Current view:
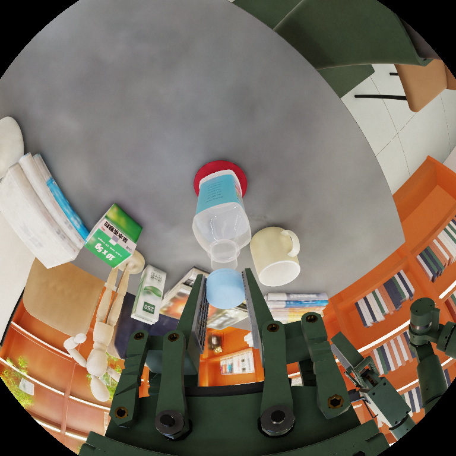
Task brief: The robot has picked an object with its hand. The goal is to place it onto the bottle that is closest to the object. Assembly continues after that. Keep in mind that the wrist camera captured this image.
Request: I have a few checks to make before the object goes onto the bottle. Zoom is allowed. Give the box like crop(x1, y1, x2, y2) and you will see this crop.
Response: crop(190, 200, 300, 310)
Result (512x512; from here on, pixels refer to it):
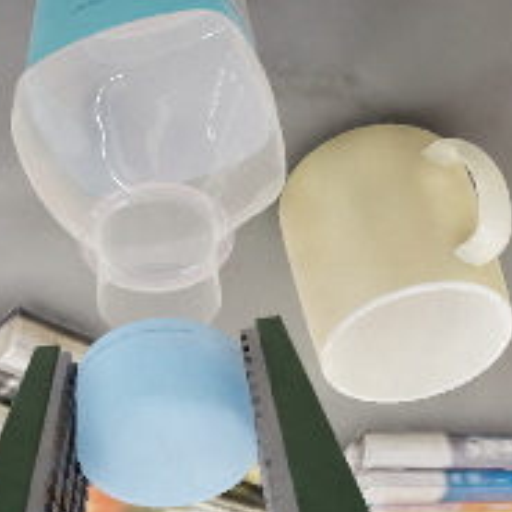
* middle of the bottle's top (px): (156, 242)
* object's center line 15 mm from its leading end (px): (167, 441)
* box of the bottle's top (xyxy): [78, 185, 234, 293]
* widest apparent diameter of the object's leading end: 172 px
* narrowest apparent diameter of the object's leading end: 117 px
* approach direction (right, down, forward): [-0.05, -0.63, 0.77]
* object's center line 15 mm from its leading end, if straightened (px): (166, 449)
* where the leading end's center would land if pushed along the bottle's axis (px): (155, 231)
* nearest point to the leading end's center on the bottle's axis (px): (163, 389)
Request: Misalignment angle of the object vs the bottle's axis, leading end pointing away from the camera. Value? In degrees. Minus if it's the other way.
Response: 9.1
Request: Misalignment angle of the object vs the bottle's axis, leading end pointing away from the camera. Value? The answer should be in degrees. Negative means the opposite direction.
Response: 9.1
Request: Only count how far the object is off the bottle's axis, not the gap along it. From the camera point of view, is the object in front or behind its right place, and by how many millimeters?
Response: In front, 3.6 mm
